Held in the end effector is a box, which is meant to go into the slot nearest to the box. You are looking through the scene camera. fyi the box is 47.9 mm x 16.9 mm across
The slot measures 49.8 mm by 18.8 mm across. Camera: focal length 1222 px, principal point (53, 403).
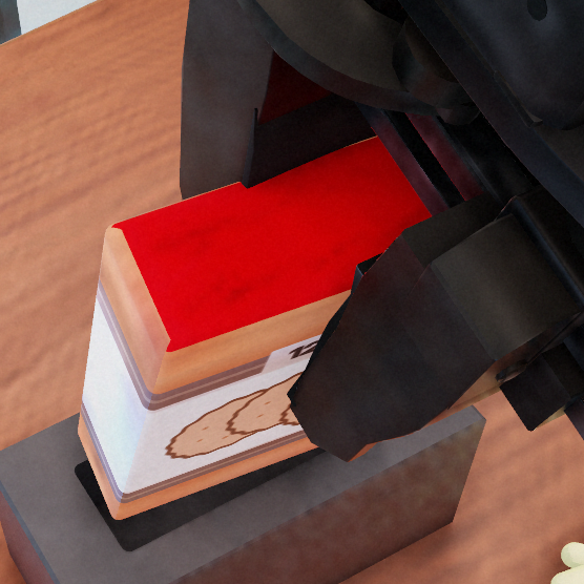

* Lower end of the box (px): (229, 427)
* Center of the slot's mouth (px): (229, 443)
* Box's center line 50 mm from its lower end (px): (293, 301)
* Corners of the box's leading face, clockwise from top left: (75, 429), (339, 335), (383, 424), (113, 524)
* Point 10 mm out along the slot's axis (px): (230, 409)
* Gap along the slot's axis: 4.1 mm
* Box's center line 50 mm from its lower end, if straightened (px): (235, 216)

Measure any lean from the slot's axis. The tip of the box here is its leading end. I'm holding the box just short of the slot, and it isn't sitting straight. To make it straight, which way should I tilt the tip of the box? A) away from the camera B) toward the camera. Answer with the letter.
B

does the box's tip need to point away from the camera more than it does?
no

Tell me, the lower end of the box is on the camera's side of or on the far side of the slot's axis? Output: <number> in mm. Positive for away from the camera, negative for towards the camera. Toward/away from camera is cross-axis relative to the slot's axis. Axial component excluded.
0.5

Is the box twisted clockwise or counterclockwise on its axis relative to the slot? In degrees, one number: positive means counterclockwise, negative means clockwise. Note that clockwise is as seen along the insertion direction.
-7

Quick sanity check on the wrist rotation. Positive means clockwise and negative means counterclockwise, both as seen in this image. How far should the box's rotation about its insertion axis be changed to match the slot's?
-7°

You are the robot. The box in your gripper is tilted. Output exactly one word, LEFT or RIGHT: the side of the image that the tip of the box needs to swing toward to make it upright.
RIGHT

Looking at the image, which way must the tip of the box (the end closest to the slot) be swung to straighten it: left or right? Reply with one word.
right

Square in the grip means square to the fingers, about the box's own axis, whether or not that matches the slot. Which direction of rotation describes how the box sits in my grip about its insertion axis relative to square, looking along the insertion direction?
Clockwise

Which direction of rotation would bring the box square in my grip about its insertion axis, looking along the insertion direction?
Counterclockwise
